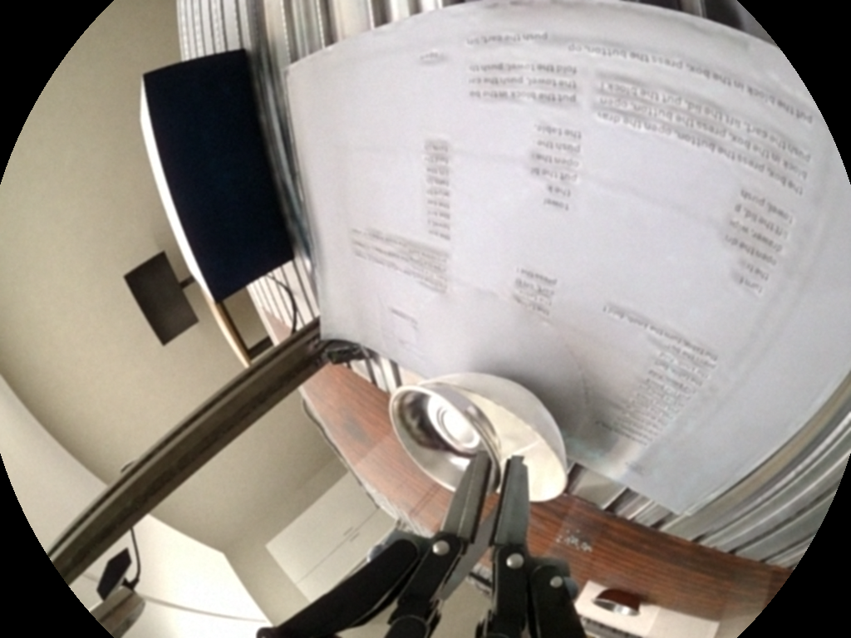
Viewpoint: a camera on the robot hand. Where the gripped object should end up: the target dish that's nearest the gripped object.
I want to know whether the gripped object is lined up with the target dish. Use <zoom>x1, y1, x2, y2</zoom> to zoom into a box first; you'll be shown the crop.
<zoom>280, 180, 680, 580</zoom>
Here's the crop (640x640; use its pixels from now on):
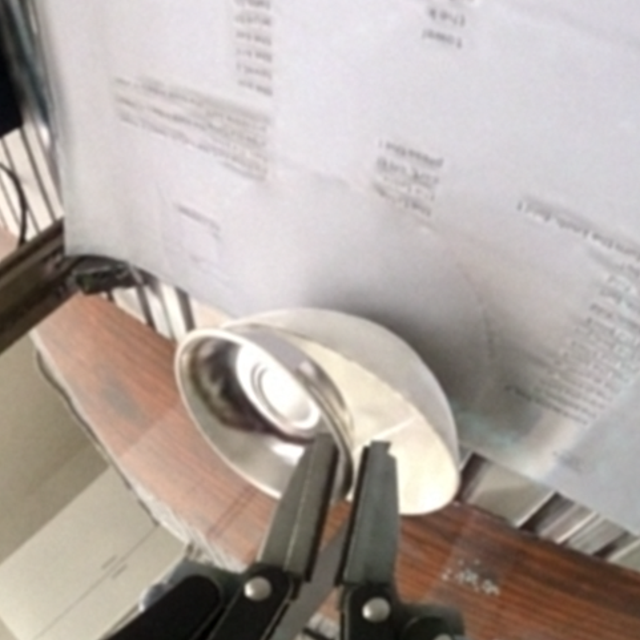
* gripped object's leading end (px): x=287, y=396
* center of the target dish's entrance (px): x=320, y=430
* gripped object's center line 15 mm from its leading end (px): x=254, y=426
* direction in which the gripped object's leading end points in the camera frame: [0.68, -0.37, 0.64]
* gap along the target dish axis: 7.7 mm
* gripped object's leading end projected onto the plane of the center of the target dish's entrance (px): x=302, y=378
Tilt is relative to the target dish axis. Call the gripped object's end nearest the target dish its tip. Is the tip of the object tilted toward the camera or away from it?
away
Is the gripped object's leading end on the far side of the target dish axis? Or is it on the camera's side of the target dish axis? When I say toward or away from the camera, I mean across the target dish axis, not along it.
camera's side
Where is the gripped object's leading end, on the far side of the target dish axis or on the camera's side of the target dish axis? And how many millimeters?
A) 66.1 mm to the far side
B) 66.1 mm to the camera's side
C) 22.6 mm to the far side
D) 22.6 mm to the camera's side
D
